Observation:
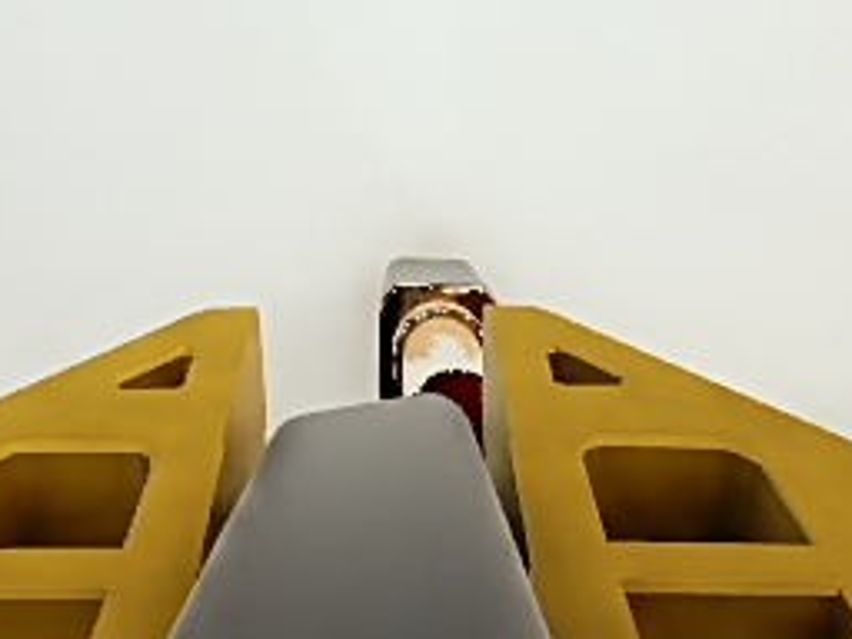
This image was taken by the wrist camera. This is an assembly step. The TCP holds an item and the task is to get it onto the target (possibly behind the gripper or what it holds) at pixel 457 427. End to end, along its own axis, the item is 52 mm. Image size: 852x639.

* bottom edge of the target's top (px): (459,489)
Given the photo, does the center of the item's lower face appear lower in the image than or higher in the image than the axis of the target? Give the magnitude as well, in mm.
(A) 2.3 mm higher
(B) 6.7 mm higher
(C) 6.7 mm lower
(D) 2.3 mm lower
D
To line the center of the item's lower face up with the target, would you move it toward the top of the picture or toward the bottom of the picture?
up
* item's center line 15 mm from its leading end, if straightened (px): (374,608)
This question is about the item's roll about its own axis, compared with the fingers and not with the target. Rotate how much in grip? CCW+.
-9°
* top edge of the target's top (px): (456,366)
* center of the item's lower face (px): (379,523)
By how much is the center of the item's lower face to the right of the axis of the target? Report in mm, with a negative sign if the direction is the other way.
-6.3
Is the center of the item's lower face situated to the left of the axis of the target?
yes
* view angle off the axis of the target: 12 degrees
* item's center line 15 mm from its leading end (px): (377,598)
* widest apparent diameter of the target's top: 123 px
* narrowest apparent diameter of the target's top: 108 px
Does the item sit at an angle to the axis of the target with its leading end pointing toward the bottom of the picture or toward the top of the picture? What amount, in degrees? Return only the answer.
down, 2 degrees
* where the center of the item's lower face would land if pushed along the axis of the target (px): (383,457)
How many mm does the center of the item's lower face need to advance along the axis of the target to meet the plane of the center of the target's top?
Hard to tell when looking along the axis: about 10 to 21 mm. A side view would help.
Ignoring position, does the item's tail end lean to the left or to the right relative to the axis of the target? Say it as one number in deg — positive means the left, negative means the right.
-1
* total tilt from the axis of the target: 2 degrees
